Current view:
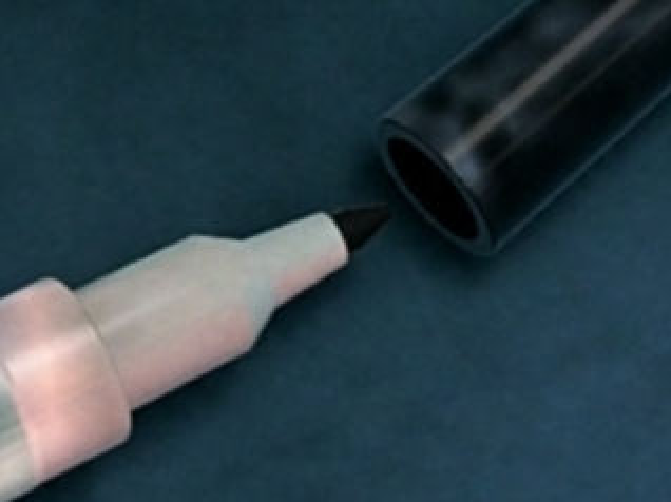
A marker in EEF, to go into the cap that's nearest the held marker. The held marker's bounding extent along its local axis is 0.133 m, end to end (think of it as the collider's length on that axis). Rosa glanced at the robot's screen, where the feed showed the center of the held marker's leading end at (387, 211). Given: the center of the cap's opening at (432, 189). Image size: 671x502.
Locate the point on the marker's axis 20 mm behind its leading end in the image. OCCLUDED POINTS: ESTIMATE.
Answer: (201, 302)
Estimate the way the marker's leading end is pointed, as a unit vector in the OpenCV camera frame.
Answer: [0.85, -0.41, 0.33]
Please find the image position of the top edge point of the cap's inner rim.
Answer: (389, 138)
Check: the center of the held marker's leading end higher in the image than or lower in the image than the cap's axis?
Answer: higher
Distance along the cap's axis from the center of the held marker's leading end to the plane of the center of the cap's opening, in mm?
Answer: 5.3 mm
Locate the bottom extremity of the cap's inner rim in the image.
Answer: (476, 240)
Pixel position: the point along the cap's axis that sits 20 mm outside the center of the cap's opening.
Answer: (274, 324)
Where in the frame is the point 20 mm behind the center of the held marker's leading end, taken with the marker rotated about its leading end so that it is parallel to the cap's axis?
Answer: (227, 348)
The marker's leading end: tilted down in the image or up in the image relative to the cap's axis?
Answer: down
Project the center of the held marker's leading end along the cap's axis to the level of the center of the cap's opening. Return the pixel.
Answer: (429, 175)
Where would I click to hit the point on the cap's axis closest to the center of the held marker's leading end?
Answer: (391, 224)
